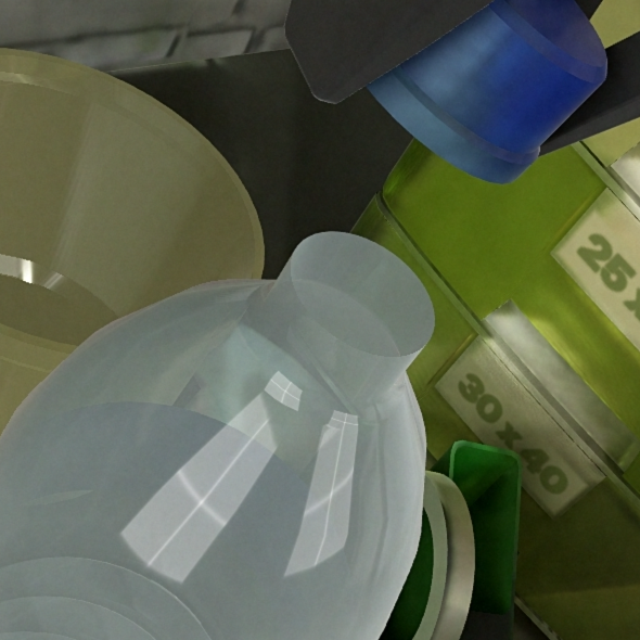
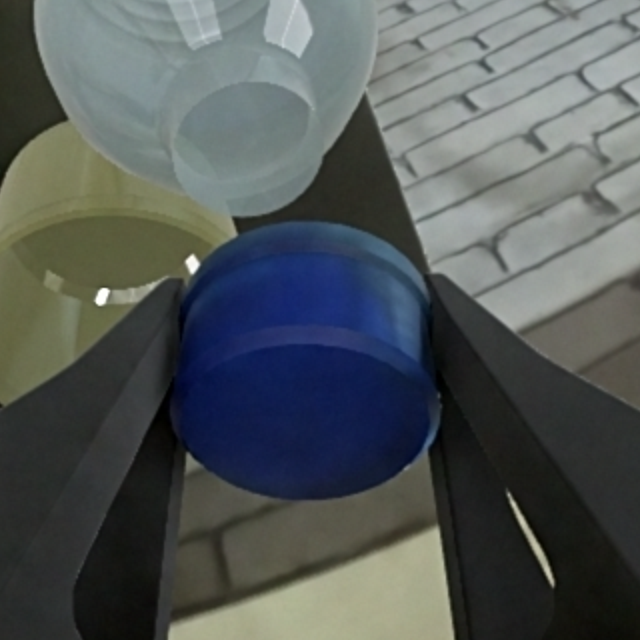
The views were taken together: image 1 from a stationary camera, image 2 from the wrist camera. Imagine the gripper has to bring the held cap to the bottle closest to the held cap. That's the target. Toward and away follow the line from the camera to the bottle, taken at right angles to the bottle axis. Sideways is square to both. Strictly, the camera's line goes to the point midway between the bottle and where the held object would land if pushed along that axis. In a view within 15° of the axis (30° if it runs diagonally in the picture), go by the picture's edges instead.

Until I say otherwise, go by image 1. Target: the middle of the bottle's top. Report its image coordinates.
(364,292)

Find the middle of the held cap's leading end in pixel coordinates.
(430,90)

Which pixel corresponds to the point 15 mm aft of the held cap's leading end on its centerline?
(501,10)

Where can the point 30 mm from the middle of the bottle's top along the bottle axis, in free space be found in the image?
(458,158)

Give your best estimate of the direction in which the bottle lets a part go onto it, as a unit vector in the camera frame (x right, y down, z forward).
[-0.48, 0.57, 0.67]

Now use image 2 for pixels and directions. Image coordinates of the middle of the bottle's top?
(249,152)

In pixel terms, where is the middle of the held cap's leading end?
(306,323)

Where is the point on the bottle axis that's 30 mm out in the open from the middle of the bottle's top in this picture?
(282,256)

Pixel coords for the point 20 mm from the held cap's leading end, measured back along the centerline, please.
(305,431)

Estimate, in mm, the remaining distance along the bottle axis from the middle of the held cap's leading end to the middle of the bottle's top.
33.4 mm

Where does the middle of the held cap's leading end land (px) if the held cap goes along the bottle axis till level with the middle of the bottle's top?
(265,199)

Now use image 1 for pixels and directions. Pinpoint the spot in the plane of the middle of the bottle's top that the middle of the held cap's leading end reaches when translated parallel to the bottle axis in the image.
(331,245)

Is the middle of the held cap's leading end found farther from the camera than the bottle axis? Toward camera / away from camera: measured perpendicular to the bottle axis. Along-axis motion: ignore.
Yes

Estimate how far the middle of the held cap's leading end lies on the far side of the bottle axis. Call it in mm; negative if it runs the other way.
5.2

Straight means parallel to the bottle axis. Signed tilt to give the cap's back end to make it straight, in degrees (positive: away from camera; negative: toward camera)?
-9.7°

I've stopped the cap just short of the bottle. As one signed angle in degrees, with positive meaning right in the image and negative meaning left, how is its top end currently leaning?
8.3°

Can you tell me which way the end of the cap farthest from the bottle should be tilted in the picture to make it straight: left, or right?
Left
